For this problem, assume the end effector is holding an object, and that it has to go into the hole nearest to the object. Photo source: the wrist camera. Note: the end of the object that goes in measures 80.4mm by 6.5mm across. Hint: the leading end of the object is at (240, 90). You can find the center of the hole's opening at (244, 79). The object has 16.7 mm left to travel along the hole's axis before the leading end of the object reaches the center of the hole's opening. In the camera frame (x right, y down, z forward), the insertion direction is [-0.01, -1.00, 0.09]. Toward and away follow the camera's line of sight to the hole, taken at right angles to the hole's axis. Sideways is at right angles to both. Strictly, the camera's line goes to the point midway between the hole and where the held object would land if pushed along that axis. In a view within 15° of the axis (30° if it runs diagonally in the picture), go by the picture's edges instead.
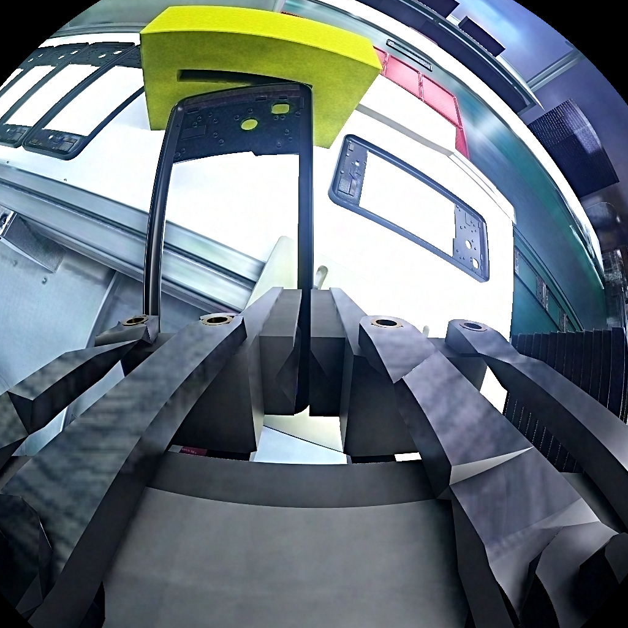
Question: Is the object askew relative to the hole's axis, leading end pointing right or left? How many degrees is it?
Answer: Left, 3 degrees
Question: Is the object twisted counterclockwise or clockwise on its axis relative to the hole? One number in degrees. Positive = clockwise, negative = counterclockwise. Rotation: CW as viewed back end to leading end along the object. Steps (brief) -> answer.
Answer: Across its leading end, its midline runs from (183, 101) to (303, 85)
Matched to the hole, that would run from (179, 88) to (300, 98)
So it's rolled about 19° counterclockwise
So: -19
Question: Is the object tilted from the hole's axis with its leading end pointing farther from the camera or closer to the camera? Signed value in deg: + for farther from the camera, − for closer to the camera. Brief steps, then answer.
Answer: If it were straight, the object would be seen about 33° from end-on
It's seen about 43° from end-on
Its back end leans 43 - 33 = 10° farther from the camera, so its leading end points closer to the camera
So: -10
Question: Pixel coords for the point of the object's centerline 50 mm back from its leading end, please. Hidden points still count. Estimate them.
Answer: (230, 155)
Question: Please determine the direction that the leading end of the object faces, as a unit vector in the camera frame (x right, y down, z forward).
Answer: [0.00, -1.00, -0.08]
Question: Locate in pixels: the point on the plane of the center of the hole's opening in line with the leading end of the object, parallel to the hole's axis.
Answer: (244, 76)
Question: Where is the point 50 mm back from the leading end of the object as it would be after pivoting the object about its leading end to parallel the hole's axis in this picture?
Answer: (227, 144)
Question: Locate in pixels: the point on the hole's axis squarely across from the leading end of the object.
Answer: (240, 92)
